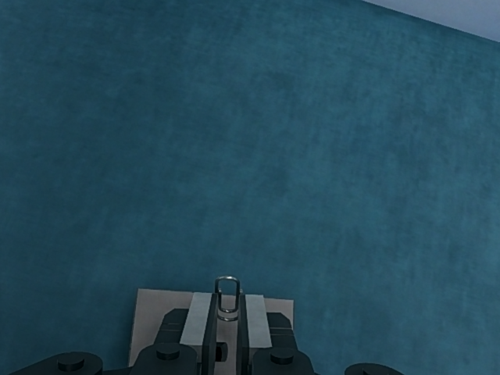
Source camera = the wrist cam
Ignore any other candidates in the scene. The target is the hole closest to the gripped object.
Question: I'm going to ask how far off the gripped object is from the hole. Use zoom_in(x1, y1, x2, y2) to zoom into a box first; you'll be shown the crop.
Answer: zoom_in(170, 220, 320, 370)
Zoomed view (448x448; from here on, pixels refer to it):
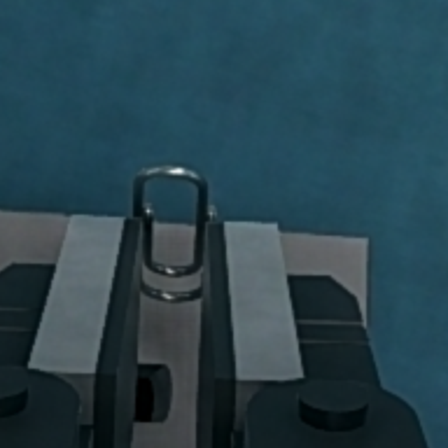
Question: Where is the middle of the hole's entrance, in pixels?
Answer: (110, 390)
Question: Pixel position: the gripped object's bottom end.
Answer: (171, 299)
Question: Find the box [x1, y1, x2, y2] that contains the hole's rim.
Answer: [45, 357, 173, 423]
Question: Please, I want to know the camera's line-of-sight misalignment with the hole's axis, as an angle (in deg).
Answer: 6
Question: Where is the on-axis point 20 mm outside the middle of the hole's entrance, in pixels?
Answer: (129, 374)
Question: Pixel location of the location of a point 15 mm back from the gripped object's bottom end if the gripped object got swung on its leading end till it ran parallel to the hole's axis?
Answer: (190, 279)
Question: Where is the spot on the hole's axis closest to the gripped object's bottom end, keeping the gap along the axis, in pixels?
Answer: (113, 388)
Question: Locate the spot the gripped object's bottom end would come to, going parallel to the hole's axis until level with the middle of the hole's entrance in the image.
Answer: (167, 303)
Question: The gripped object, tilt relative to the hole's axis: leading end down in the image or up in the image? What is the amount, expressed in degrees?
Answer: 17° down
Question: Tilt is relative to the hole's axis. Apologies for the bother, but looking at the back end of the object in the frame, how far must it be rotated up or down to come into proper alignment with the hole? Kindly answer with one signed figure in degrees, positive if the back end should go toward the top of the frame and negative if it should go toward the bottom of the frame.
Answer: -17°
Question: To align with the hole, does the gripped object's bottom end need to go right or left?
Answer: Left
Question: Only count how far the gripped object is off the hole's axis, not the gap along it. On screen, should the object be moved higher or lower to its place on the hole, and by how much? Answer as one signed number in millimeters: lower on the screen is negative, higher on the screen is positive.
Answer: -9.0 mm
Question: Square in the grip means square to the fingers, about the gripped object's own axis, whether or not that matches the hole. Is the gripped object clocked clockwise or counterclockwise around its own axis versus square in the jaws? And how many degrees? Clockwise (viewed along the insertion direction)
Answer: 2° clockwise
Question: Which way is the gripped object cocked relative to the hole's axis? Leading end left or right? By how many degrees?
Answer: 6° right
